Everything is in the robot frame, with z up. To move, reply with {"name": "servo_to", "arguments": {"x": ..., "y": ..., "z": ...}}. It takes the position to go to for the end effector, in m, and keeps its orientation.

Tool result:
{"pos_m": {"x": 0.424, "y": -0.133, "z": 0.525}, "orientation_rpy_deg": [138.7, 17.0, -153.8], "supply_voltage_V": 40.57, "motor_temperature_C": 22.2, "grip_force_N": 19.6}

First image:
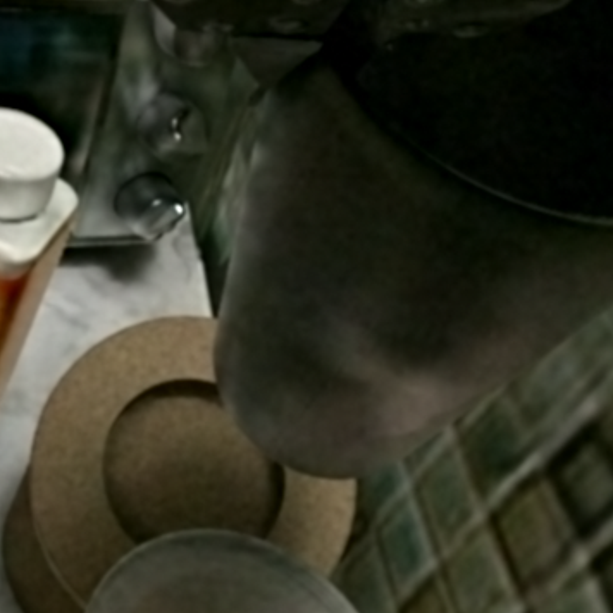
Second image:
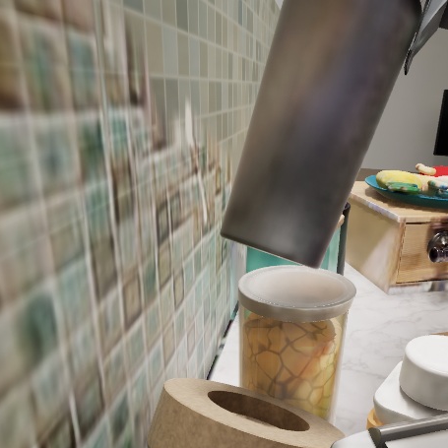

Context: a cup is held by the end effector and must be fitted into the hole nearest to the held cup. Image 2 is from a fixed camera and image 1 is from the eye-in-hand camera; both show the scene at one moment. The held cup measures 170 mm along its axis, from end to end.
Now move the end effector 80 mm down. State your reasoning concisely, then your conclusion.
Now at {"x": 0.424, "y": -0.133, "z": 0.525}
Move by {"x": 0.000, "y": 0.000, "z": -0.080}
x: 0.424 + 0.000 = 0.424
y: -0.133 + 0.000 = -0.133
z: 0.525 - 0.080 = 0.445
=> {"name": "servo_to", "arguments": {"x": 0.424, "y": -0.133, "z": 0.445}}
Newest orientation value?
[138.7, 17.0, -153.8]
